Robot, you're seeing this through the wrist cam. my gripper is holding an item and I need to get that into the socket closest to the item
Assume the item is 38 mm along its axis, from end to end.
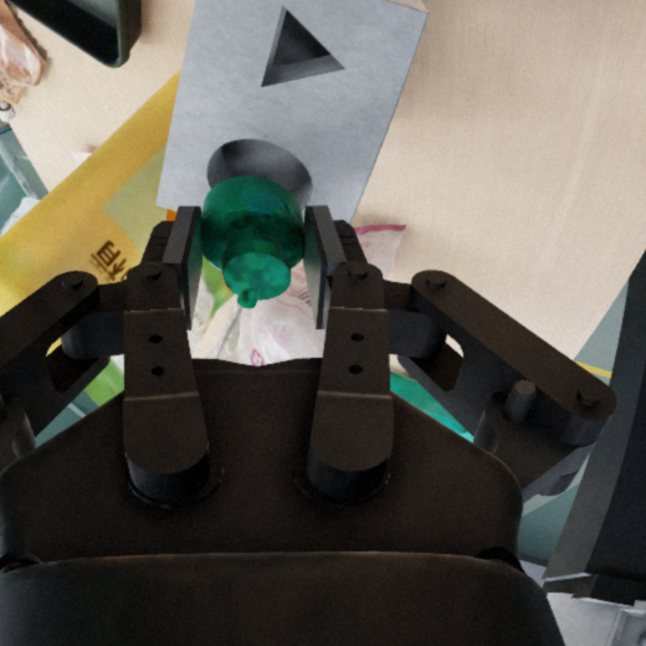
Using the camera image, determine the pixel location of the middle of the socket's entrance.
x=259, y=181
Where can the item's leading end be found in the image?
x=252, y=213
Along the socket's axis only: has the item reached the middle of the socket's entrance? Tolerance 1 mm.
no
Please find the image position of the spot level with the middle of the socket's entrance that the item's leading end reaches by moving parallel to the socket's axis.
x=259, y=193
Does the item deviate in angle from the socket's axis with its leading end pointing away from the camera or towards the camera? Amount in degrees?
away, 5.7 deg
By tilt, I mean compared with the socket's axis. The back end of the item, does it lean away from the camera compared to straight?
No
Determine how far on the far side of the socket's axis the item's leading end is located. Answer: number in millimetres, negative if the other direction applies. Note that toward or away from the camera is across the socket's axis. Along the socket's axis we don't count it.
4.9
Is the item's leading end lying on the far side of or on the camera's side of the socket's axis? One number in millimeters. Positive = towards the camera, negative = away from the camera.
-4.9
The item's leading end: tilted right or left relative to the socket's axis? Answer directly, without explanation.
left
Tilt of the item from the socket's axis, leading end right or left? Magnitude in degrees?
left, 11.7 deg
